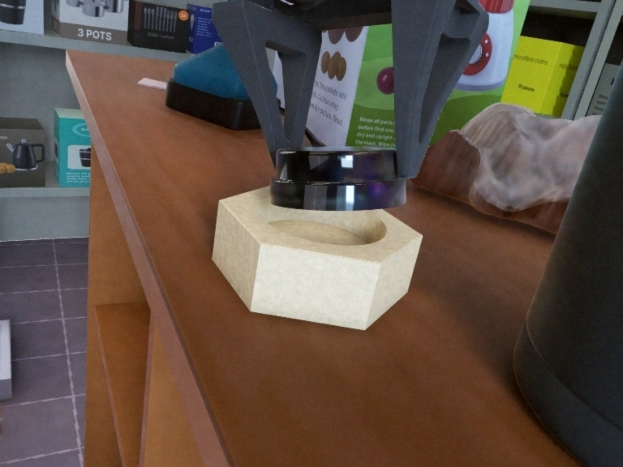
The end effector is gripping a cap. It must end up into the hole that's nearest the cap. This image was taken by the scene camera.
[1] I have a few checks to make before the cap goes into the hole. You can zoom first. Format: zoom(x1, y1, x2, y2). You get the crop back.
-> zoom(220, 70, 480, 330)
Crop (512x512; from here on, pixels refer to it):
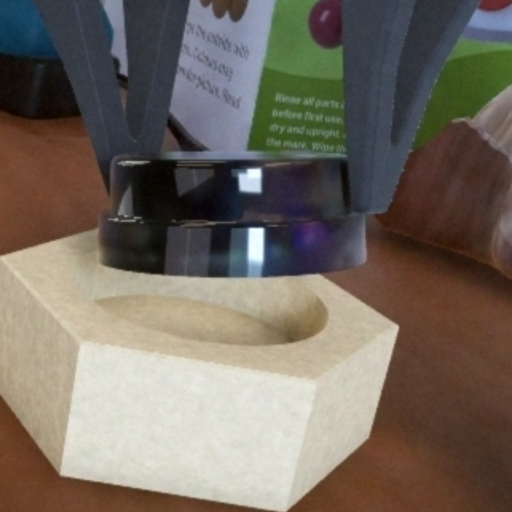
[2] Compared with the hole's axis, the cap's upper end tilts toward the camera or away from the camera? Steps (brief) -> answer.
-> If it were straight, the cap would be seen about 72° from end-on
It's seen about 82° from end-on
Its upper end leans 82 - 72 = 10° away from the camera, so its leading end points toward the camera
Answer: away
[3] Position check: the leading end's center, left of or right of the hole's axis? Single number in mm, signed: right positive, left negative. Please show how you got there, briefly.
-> Leading end at [230, 257], hole at [200, 290]
Gap along the axis ≈ 12.6 mm
Pushed straight in, it lands at [220, 307]
Its miss has a component of 22.8 px right
Scale that way ≈ 4.14 px/mm
Offset = 22.8 / 4.14 = 5.5 mm
Answer: 5.5
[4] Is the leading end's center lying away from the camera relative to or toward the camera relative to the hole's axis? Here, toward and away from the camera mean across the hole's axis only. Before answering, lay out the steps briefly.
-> Leading end at [230, 257], hole at [200, 290]
Gap along the axis ≈ 12.6 mm
Pushed straight in, it lands at [220, 307]
Its miss has a component of 13.2 px toward the camera
Scale that way ≈ 1.44 px/mm
Offset = 13.2 / 1.44 = 9.2 mm
Answer: toward
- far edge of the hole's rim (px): [209, 251]
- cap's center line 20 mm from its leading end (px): [231, 171]
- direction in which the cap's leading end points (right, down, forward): [0.00, 0.98, 0.19]
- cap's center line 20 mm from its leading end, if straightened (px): [247, 175]
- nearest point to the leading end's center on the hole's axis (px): [210, 241]
